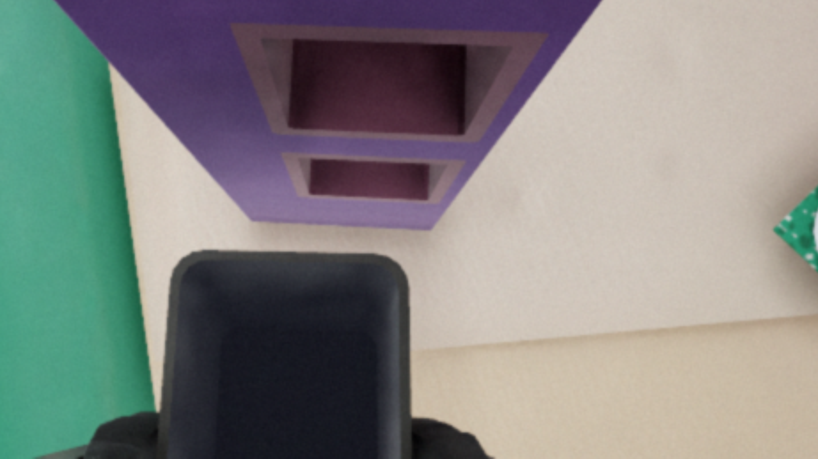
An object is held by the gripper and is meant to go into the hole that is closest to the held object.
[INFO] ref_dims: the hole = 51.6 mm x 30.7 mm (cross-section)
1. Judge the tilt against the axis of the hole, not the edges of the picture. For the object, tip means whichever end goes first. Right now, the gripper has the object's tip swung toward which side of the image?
Left

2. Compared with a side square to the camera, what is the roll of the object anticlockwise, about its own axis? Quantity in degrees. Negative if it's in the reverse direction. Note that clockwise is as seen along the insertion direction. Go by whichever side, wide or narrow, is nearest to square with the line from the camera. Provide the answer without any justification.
2

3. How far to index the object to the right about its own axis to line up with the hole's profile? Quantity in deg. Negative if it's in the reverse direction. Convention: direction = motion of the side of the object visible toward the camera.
-1

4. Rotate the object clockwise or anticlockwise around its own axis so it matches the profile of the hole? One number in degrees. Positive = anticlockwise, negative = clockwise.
1

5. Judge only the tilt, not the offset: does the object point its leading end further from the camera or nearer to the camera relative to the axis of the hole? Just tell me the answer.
further

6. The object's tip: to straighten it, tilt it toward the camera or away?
Toward, by 9°.

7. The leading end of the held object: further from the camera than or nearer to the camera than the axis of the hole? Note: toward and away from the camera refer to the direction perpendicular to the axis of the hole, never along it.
further

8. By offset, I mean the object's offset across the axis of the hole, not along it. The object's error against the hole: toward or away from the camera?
Away

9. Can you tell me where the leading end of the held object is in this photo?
(295, 293)

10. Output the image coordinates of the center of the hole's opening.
(379, 95)

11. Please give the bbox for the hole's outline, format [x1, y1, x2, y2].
[260, 37, 513, 136]

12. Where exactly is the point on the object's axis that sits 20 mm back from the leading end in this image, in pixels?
(291, 437)

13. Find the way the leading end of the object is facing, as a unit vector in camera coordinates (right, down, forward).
[0.03, -0.93, 0.36]

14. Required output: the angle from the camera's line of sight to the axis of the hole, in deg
75°

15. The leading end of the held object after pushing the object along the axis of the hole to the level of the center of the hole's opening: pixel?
(306, 95)

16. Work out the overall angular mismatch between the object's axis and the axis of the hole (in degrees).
10°
